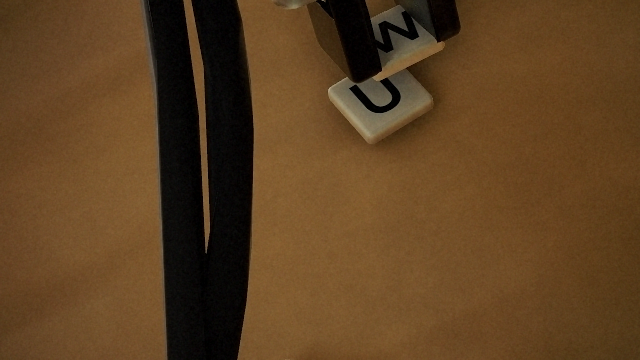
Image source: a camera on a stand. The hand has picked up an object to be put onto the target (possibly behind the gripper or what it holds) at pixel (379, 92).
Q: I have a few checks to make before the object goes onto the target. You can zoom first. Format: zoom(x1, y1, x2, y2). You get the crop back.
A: zoom(280, 0, 530, 250)
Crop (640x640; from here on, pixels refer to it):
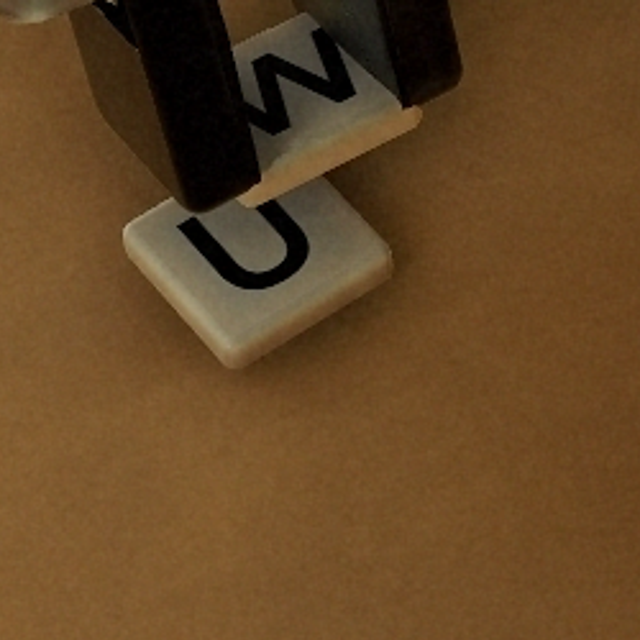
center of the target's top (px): (255, 237)
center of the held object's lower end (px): (293, 121)
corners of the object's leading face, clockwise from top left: (160, 117), (335, 30), (429, 125), (248, 216)
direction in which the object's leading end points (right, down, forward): [0.24, 0.72, 0.65]
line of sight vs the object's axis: 53°
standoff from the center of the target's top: 7.2 mm
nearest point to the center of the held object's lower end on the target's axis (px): (248, 188)
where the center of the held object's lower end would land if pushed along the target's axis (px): (299, 170)
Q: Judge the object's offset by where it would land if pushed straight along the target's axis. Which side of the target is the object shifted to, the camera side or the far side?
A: The far side, 7.1 mm.
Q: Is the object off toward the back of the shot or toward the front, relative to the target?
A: Toward the back
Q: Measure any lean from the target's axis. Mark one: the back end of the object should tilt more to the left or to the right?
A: right
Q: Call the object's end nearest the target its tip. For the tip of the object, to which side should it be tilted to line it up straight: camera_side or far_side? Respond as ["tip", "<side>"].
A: ["tip", "far_side"]
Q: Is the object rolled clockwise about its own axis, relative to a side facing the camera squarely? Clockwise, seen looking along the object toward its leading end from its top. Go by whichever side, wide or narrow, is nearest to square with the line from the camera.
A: no
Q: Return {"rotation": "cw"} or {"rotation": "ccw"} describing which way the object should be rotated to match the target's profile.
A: {"rotation": "ccw"}
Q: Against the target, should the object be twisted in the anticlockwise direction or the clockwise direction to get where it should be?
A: anticlockwise
